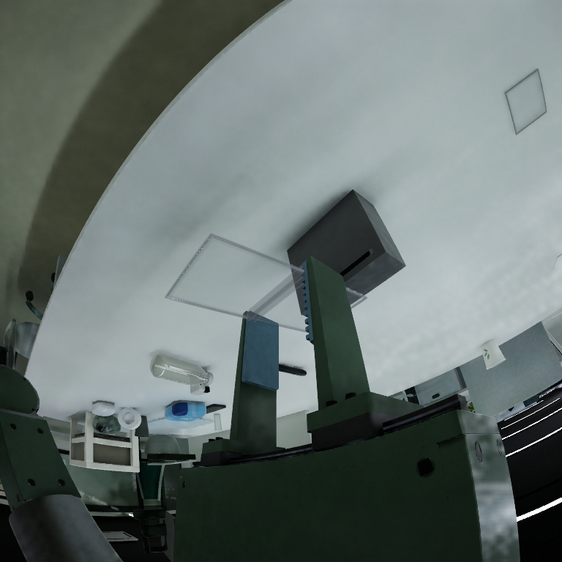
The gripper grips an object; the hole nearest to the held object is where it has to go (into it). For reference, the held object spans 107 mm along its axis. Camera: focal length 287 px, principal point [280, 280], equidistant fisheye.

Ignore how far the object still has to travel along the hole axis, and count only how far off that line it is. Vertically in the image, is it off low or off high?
Low
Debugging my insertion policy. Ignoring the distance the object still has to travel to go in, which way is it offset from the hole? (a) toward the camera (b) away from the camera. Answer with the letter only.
a
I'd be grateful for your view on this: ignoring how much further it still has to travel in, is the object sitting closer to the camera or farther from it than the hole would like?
closer
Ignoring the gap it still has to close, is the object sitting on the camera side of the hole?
Yes
